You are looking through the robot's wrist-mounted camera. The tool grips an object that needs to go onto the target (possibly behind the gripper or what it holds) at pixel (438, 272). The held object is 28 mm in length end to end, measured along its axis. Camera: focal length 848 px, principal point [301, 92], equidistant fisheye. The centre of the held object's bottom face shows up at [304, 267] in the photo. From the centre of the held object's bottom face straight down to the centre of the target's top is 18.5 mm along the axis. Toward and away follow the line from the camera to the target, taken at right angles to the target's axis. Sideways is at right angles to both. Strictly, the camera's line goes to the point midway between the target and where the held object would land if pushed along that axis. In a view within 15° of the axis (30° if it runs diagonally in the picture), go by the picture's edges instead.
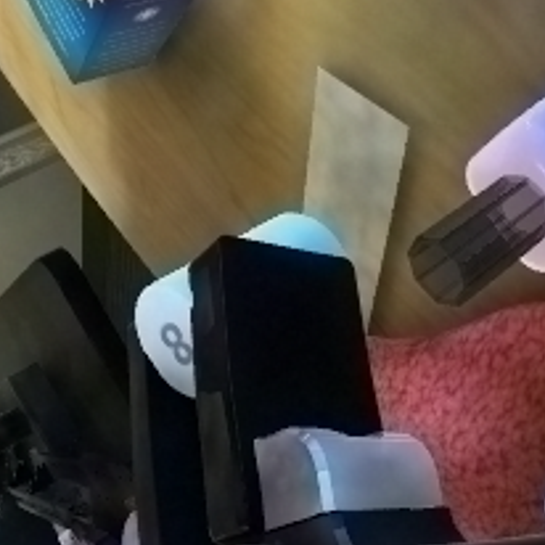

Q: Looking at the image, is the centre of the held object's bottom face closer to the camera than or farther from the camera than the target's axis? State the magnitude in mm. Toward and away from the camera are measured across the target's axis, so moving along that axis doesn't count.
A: farther, 2.2 mm
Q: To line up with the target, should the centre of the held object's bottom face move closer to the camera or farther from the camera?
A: closer
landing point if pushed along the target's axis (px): [387, 213]
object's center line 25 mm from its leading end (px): [190, 336]
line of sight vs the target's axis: 54°
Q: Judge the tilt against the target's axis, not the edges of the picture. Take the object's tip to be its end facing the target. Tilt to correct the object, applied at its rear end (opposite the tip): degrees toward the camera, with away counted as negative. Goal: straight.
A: -15°
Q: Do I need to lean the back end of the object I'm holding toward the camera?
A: No.
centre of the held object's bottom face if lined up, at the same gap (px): [357, 331]
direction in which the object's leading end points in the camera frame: [0.61, -0.23, 0.76]
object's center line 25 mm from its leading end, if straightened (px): [172, 348]
